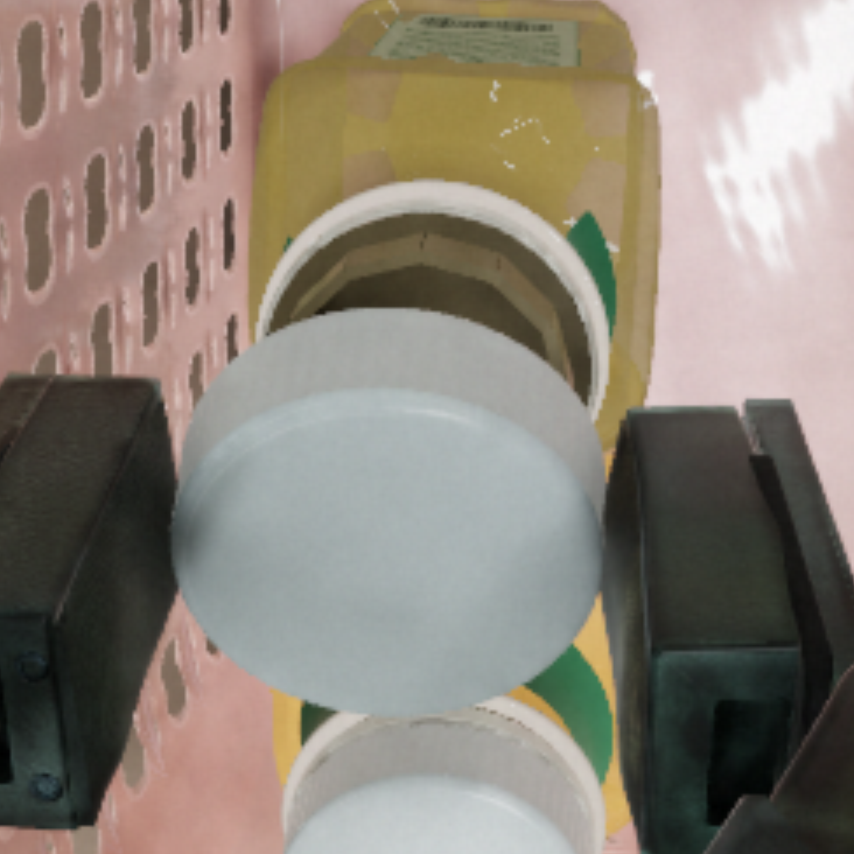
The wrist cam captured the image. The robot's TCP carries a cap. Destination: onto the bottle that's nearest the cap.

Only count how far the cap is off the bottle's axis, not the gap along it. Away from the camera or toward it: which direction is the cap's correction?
Away from the camera.
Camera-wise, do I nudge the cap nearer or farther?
farther
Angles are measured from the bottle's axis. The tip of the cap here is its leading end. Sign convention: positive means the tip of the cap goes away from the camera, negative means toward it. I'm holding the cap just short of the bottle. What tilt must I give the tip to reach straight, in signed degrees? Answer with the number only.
17
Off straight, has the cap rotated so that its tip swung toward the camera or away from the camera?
Toward the camera
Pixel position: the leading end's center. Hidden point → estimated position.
(393, 481)
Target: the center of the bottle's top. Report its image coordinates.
(419, 397)
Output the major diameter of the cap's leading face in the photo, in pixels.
423 px
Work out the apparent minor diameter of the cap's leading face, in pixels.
326 px
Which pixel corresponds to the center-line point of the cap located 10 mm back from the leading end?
(387, 551)
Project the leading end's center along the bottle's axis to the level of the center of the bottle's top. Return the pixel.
(423, 368)
